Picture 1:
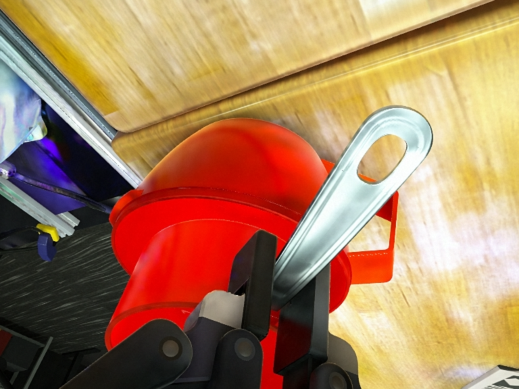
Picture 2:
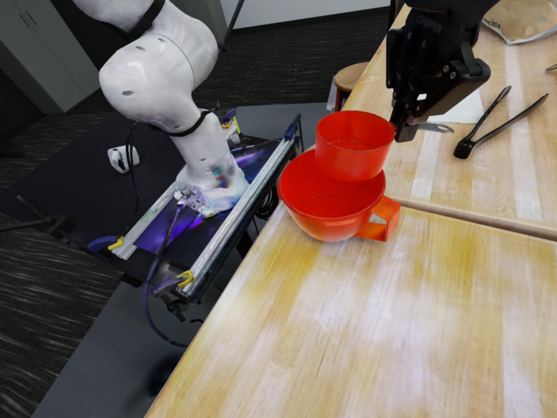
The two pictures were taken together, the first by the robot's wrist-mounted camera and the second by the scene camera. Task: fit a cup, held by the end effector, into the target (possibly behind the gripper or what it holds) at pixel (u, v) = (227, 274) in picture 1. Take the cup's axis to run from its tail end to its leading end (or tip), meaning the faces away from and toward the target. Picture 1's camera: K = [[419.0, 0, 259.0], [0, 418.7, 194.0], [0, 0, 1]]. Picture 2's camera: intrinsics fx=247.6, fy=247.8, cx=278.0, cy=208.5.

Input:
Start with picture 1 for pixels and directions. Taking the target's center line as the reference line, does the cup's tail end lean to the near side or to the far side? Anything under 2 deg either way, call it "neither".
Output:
near side

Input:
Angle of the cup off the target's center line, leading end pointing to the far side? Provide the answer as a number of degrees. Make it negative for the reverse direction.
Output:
+7

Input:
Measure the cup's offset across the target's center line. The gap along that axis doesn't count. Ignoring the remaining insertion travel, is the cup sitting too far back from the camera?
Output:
No.

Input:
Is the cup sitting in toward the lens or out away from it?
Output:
in

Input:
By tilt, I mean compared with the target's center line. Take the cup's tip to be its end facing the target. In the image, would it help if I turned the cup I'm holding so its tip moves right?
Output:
Yes

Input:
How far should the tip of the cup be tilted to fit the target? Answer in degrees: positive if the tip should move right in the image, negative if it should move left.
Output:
+2°

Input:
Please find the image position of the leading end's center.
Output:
(227, 277)

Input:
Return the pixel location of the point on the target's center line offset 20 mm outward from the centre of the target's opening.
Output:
(219, 306)

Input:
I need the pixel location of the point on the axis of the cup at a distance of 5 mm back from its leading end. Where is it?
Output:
(225, 285)

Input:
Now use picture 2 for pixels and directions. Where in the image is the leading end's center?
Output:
(348, 159)

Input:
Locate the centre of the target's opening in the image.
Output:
(329, 177)

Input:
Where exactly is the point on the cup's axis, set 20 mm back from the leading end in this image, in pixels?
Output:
(351, 146)

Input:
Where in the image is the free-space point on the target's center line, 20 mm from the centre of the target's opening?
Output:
(329, 166)

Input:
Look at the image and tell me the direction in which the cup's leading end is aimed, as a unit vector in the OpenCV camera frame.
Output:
[0.05, 0.66, 0.75]

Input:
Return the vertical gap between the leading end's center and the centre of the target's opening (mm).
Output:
16.6

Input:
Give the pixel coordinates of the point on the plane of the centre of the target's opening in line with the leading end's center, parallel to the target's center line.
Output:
(347, 169)

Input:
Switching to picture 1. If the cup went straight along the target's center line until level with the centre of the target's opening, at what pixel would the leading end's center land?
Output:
(234, 249)

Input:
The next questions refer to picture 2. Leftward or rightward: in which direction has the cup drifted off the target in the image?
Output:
Rightward
